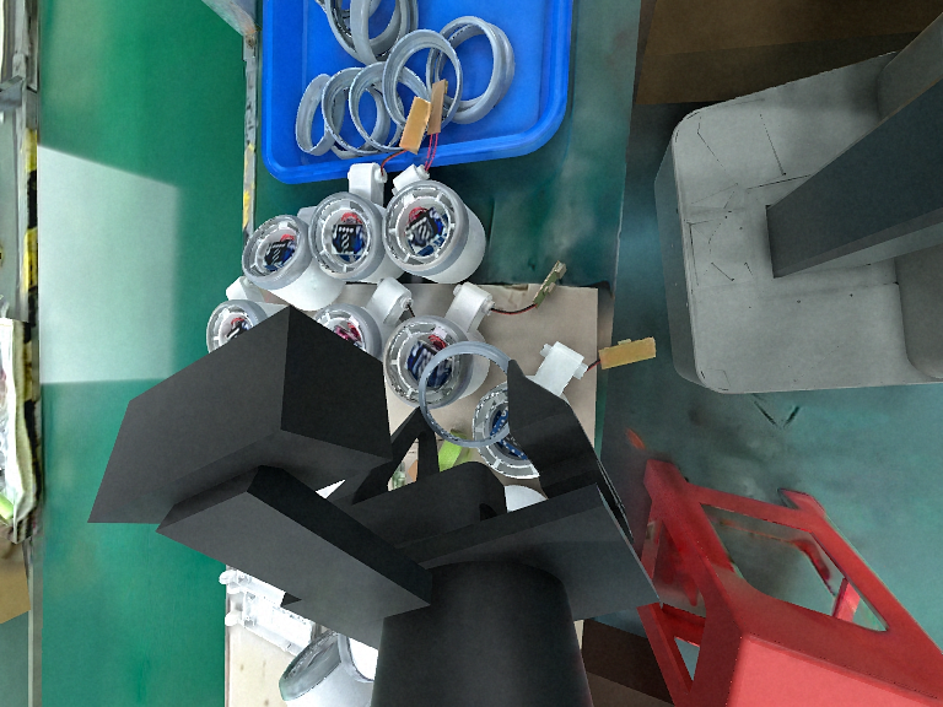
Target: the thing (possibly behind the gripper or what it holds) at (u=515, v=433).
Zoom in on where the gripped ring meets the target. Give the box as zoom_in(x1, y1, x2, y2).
zoom_in(340, 210, 640, 510)
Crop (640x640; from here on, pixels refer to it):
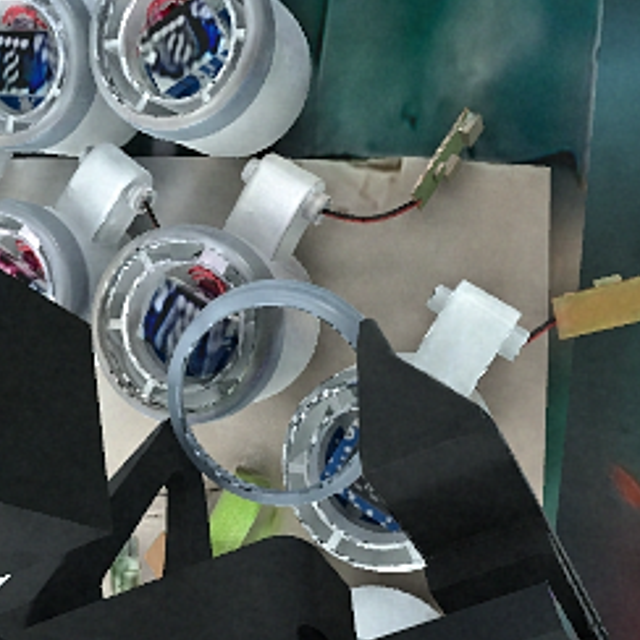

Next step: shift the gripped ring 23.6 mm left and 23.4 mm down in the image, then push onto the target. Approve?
No. That move goes the wrong way. Tilt the gripped ring's tail end 9° left and 7° up in the image, pivoting on its leading end. Shift the gripped ring 23.6 mm right and 23.4 mm down in the image. Then guide it straight on.
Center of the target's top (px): (374, 476)
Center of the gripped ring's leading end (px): (281, 389)
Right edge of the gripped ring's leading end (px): (394, 390)
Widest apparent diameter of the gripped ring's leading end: 224 px
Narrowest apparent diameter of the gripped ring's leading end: 211 px
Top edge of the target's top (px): (374, 380)
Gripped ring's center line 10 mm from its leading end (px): (274, 400)
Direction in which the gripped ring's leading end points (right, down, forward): [0.19, -0.16, 0.97]
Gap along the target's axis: 8.1 mm
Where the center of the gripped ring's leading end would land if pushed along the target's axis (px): (291, 385)
